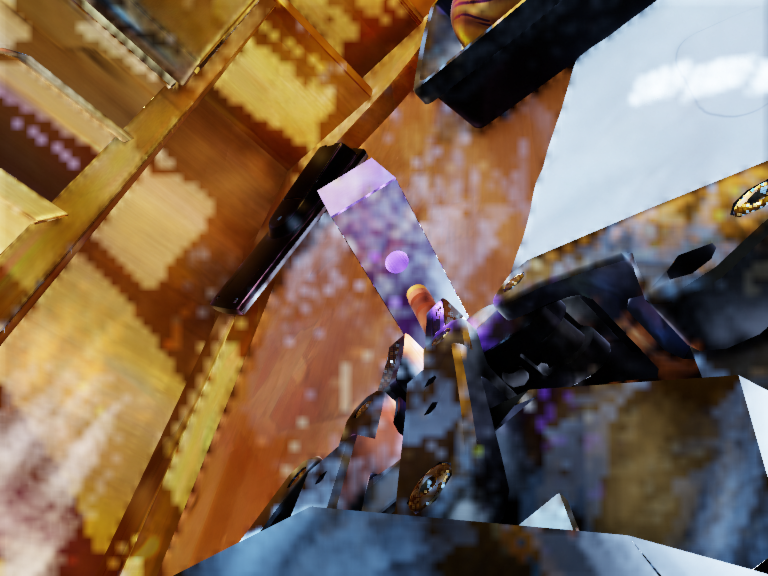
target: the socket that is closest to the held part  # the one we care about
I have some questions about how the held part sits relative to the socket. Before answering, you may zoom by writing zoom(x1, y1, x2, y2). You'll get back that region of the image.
zoom(350, 210, 460, 320)
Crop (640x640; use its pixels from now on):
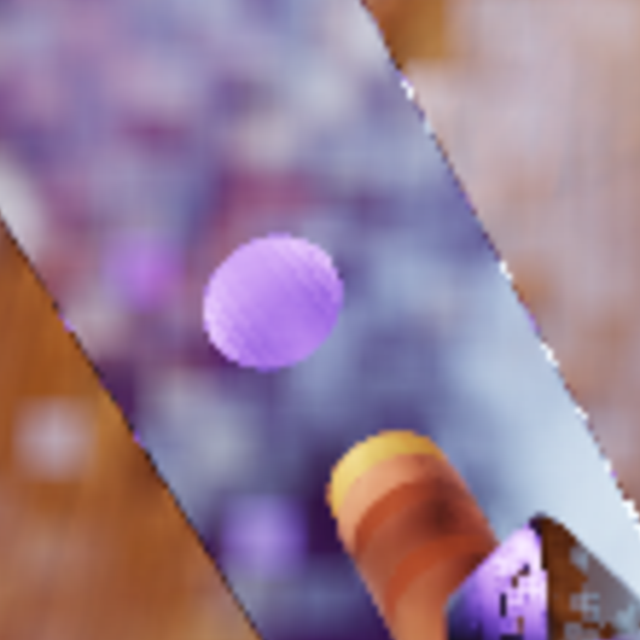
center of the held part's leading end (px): (387, 483)
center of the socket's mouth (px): (273, 303)
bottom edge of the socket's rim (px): (272, 368)
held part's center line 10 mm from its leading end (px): (438, 575)
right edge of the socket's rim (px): (341, 297)
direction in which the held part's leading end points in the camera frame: [-0.24, -0.52, 0.82]
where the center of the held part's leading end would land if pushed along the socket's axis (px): (326, 397)
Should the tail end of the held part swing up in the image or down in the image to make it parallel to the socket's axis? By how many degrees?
8° up
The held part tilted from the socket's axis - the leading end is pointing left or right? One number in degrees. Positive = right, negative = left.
-1
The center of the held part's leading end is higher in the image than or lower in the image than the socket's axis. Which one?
lower
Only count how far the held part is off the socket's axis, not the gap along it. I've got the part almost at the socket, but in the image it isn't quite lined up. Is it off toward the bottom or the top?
bottom
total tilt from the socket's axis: 8°
